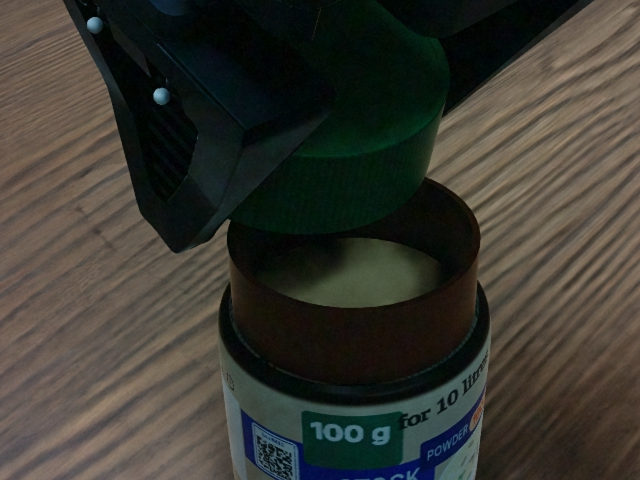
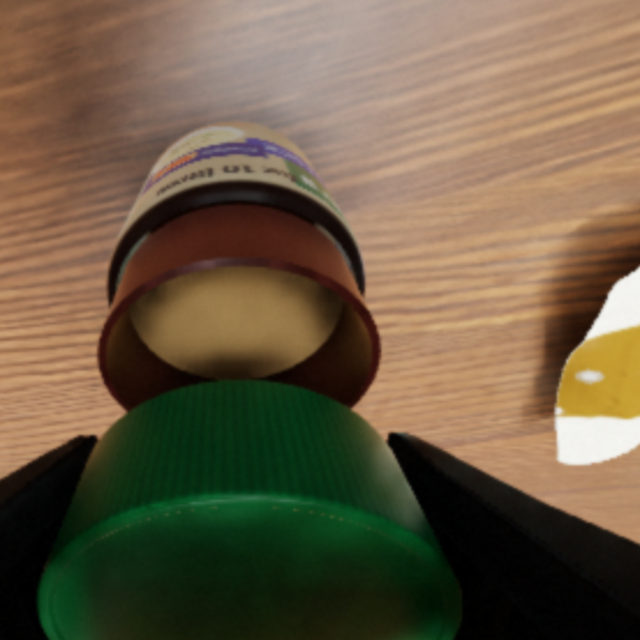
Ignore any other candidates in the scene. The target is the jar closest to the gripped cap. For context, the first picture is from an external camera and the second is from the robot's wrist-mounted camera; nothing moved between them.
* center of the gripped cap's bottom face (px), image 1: [289, 128]
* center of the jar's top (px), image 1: [353, 231]
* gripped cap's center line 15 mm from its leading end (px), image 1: [297, 79]
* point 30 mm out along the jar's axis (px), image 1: [352, 120]
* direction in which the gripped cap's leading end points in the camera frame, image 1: [-0.14, 0.67, 0.73]
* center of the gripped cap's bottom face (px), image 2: [239, 506]
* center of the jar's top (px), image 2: [236, 376]
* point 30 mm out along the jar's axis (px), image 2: [242, 527]
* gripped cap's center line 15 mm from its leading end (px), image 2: [242, 580]
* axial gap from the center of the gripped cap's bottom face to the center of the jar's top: 18.1 mm
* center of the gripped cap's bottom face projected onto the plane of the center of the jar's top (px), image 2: [236, 432]
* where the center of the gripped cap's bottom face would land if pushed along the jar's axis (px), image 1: [292, 192]

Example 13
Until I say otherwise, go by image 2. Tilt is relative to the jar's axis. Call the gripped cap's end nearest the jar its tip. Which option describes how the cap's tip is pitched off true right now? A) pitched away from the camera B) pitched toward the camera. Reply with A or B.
A

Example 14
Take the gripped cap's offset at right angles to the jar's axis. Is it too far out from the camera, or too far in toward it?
Too far out from the camera, 22.3 mm.

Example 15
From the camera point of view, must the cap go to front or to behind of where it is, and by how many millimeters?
To front, 22.3 mm
